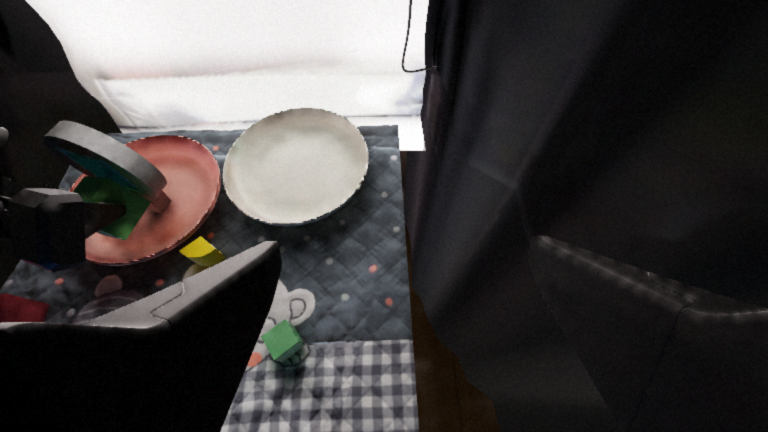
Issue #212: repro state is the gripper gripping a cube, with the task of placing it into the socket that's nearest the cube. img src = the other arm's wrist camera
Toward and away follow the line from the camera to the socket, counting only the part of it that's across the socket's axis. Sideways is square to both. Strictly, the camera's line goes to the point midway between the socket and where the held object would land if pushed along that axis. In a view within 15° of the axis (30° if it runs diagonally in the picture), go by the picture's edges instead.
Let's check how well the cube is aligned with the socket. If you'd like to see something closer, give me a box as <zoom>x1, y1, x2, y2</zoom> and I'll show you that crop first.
<zoom>30, 100, 210, 280</zoom>
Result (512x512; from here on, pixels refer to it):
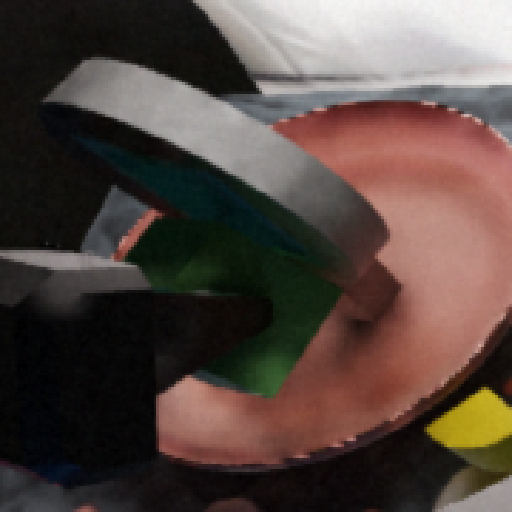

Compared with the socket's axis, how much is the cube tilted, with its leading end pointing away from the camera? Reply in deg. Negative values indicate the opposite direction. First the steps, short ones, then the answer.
If it were straight, the cube would be seen about 78° from end-on
It's seen about 80° from end-on
Its rear end leans 80 - 78 = 2° further from the camera, so its leading end points nearer to the camera
So: -2

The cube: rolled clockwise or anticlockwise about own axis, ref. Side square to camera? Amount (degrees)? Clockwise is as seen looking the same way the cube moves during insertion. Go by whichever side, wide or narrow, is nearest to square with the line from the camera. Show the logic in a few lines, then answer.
Across its leading end, its midline runs from [186, 218] to [312, 286]
Square to the camera, that would run from [179, 220] to [320, 285]
So it's rolled about 22° clockwise
So: Clockwise, 22°

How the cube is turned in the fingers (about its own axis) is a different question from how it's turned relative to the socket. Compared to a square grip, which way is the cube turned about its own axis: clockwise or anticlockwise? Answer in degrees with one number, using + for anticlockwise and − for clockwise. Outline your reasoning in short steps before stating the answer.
Across its leading end, its midline runs from [186, 218] to [312, 286]
Square in the fingers, that would run from [192, 219] to [306, 284]
So it's rolled about 10° anticlockwise
So: 10

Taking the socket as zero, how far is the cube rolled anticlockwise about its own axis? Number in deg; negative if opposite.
20

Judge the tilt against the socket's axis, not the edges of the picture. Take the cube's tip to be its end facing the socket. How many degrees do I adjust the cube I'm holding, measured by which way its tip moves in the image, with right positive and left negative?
3°

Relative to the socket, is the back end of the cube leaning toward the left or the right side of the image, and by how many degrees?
Toward the right side, 3 degrees

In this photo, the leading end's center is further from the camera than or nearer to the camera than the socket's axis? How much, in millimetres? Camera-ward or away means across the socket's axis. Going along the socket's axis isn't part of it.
Can't tell exactly from this view: probably between 3.0 mm further and 22.0 mm further. I'd look again from closer, or from another side.

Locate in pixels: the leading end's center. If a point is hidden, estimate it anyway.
[252, 254]

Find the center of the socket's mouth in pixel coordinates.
[208, 206]

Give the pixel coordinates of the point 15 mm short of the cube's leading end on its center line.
[229, 286]

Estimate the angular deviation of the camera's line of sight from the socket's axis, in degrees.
77°

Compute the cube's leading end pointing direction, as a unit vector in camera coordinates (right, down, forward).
[0.29, -0.87, 0.39]

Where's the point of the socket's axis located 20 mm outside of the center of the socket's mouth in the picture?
[171, 247]

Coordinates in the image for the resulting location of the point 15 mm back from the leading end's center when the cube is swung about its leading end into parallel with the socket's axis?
[227, 284]

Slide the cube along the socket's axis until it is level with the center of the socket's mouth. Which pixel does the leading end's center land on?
[264, 240]

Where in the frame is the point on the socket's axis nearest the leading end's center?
[196, 220]
